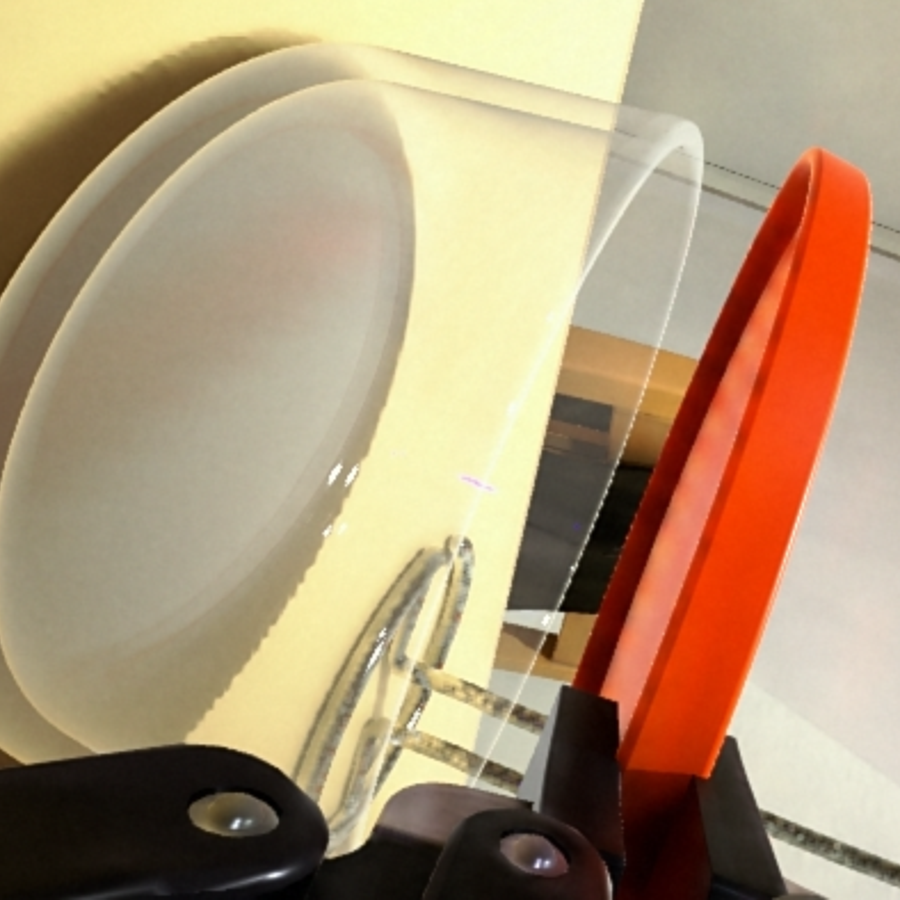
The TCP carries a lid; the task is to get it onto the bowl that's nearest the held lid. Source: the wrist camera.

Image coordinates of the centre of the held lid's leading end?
[643, 545]
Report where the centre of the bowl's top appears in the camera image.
[566, 503]
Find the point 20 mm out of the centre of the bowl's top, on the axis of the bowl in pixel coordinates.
[662, 541]
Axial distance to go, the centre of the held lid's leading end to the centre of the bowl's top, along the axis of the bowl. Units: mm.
16.9 mm
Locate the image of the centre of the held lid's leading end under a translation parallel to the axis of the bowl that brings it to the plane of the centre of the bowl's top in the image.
[561, 512]
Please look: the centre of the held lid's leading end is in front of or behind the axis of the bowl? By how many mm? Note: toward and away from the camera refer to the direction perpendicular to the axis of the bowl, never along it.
Can't tell exactly from this view: somewhere between 13.0 mm in front and 2.0 mm behind. I'd look again from closer, or from another side.
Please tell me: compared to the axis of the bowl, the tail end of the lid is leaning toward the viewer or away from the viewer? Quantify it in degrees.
5° away
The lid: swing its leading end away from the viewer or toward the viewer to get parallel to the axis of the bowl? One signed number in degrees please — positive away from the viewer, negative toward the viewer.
5
